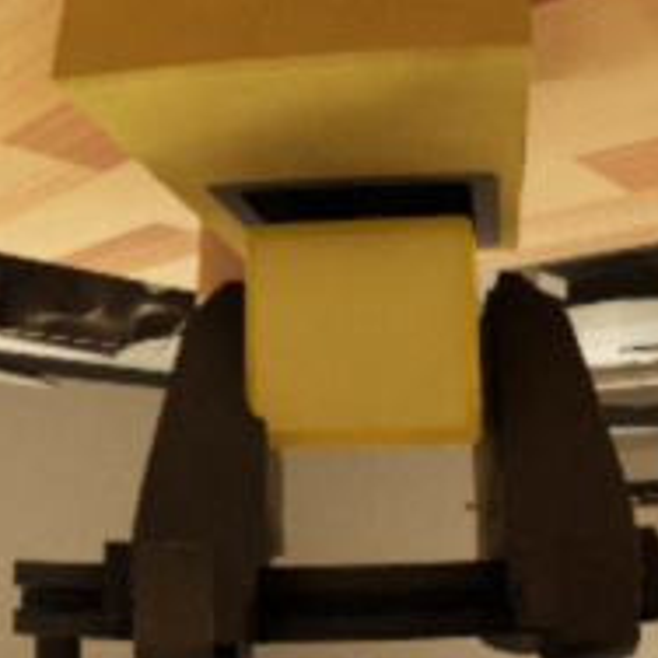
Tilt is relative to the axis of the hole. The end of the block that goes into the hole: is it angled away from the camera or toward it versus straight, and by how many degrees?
Toward the camera, 3°

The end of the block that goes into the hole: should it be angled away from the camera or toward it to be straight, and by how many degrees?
Away from the camera, 3°
